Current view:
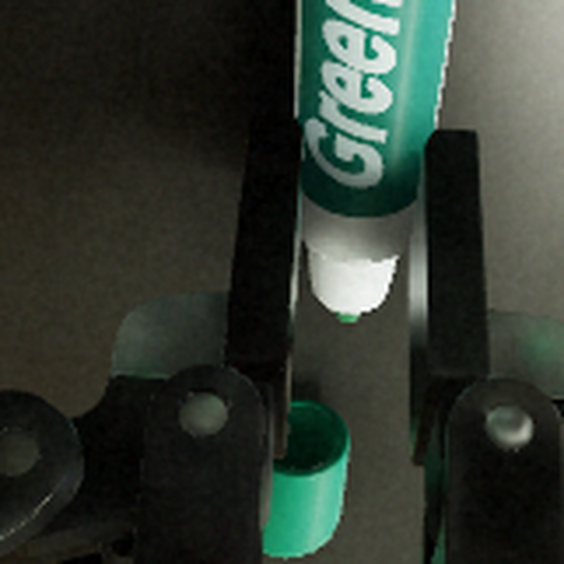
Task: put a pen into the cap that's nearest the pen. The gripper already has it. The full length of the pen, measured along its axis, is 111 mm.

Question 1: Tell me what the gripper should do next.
Tilt the pen's back end 4° to the far side, pivoting on its leading end. Move the pen 5.7 mm left and 3.1 mm to the near side. Then push it straight in.
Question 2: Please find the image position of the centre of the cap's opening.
[299, 436]
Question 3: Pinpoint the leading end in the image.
[346, 315]
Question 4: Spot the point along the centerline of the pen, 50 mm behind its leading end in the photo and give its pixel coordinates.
[370, 52]
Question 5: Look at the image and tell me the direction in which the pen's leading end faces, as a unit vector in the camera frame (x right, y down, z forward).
[-0.05, 0.67, 0.74]
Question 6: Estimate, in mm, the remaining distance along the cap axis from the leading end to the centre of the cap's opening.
26.7 mm
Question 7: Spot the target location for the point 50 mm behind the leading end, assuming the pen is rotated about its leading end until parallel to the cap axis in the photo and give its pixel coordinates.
[377, 36]
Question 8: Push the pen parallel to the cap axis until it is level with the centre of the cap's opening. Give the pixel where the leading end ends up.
[335, 423]
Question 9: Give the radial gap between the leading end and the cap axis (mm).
6.5 mm
